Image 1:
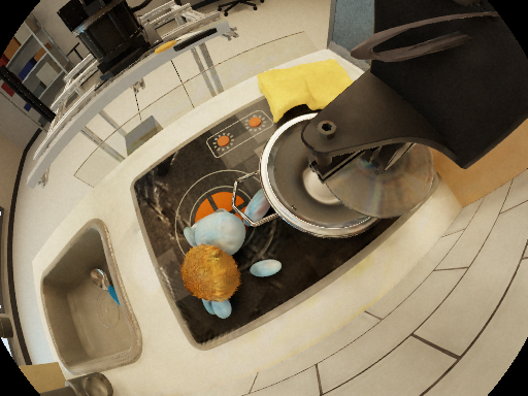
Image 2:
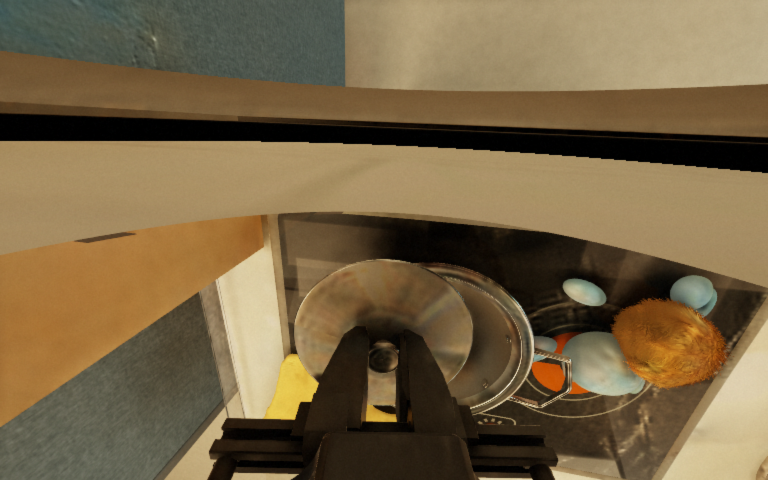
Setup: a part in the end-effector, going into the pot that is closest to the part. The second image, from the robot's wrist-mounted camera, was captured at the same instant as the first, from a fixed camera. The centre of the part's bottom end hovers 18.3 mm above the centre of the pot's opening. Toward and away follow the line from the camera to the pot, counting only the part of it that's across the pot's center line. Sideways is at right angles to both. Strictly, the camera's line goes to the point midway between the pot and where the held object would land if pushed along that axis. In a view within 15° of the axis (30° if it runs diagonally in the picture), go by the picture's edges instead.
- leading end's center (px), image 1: (378, 154)
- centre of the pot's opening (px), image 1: (331, 164)
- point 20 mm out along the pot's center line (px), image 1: (335, 149)
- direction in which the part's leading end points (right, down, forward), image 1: [0.28, 0.24, 0.93]
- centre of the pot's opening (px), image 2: (430, 349)
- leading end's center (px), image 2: (383, 339)
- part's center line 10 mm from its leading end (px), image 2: (383, 355)
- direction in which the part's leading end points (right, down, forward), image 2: [0.00, -0.36, 0.93]
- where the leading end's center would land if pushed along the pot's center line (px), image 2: (389, 316)
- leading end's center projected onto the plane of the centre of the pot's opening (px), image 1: (370, 167)
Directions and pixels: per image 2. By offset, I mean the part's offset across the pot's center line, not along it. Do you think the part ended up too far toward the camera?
Yes
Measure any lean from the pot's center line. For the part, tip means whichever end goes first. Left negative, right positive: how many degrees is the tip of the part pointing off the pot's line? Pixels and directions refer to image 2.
-10°
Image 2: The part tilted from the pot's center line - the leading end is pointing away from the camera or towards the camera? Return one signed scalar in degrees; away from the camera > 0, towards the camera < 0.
1
